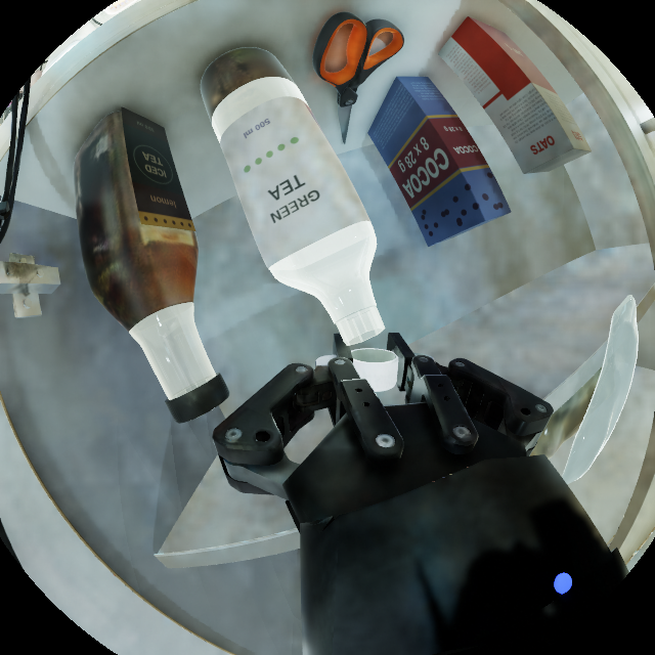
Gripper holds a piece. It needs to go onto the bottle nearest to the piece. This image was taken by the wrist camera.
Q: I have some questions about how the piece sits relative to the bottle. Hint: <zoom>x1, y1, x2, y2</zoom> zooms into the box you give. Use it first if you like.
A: <zoom>300, 290, 410, 400</zoom>
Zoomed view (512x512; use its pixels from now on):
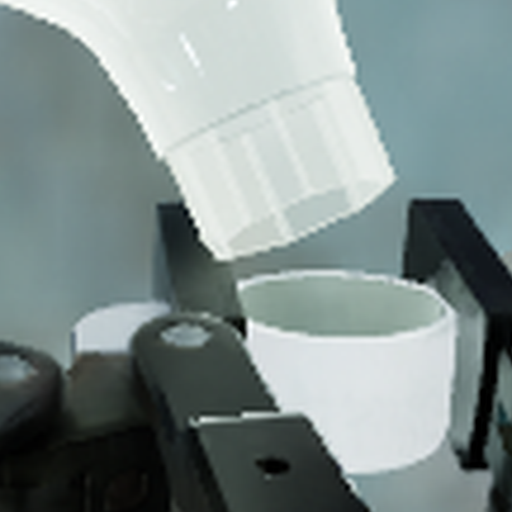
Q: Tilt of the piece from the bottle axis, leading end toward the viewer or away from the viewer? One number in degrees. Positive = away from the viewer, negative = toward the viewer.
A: -3
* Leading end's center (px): (336, 303)
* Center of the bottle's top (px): (300, 216)
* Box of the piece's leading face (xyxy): [215, 271, 457, 342]
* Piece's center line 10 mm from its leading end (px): (332, 379)
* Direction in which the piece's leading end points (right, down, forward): [0.00, -0.98, -0.19]
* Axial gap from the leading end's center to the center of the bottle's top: 12.0 mm
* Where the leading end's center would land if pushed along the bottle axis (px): (300, 216)
